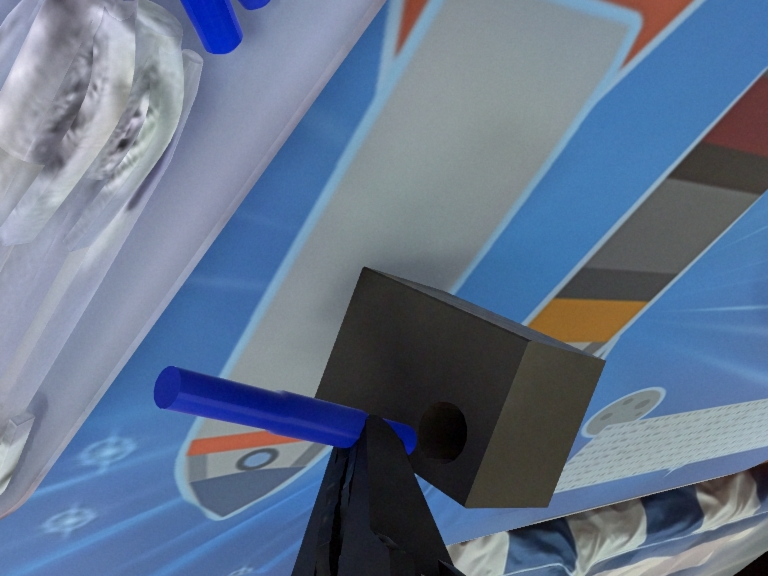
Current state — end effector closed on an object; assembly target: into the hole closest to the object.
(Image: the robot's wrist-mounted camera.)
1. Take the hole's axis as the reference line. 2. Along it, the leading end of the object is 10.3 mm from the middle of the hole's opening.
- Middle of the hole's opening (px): (442, 432)
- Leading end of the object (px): (407, 441)
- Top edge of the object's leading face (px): (409, 425)
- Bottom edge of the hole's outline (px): (439, 464)
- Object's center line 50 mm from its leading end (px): (201, 394)
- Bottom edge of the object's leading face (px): (405, 457)
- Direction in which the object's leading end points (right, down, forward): [0.63, 0.28, 0.73]
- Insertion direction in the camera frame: [0.67, 0.19, 0.71]
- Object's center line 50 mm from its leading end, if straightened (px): (186, 423)
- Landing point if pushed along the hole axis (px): (440, 444)
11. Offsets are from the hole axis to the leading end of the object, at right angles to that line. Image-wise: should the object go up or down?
Up
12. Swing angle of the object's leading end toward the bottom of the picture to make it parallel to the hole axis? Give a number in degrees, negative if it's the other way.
-5
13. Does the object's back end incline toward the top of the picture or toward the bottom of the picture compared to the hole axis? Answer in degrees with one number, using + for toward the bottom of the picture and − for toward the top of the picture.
-5
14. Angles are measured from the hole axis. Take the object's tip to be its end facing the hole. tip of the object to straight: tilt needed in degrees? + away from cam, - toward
-3°
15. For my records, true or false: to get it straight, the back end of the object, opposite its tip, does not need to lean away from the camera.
False
